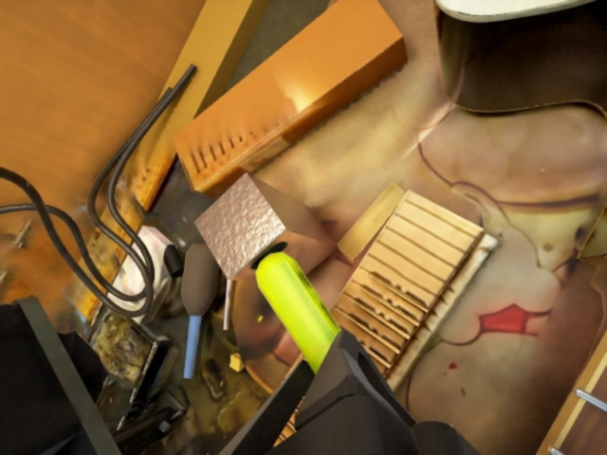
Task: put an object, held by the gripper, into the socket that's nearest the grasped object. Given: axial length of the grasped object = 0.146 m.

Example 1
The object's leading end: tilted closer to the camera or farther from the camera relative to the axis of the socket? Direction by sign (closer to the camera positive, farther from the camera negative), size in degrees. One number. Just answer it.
-1

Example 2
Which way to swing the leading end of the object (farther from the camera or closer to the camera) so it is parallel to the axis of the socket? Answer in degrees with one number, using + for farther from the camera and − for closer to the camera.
-1

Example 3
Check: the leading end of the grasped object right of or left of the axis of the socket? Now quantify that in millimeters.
left, 2 mm

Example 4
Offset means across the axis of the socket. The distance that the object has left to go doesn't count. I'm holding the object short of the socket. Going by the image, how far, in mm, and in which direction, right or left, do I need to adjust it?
2 mm, right

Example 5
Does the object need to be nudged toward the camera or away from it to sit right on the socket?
Away from it

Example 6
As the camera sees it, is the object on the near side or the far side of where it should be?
the near side

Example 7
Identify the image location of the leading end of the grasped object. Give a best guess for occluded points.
[267, 259]

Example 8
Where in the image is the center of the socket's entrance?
[269, 256]

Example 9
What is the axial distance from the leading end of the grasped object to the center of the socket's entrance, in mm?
2 mm

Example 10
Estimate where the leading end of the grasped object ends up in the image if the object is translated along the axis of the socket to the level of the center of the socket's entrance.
[265, 255]
